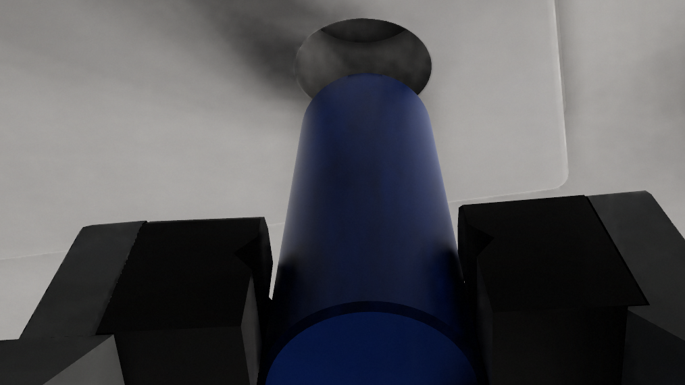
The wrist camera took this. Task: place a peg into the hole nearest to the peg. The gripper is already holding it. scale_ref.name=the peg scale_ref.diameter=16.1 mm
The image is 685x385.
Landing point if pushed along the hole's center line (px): [366, 96]
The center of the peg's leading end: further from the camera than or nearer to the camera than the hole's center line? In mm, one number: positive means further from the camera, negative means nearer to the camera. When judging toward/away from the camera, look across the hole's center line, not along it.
5
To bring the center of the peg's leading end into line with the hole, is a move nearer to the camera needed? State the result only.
Yes
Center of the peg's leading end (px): [366, 133]
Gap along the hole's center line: 6 mm
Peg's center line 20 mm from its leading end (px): [367, 208]
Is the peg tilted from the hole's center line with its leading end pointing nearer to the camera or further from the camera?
Further
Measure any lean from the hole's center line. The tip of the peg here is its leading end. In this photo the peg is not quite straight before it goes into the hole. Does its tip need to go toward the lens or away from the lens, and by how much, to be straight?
Toward the lens, 27°
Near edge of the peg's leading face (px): [366, 71]
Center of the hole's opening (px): [362, 70]
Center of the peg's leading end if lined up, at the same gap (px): [362, 107]
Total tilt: 27°
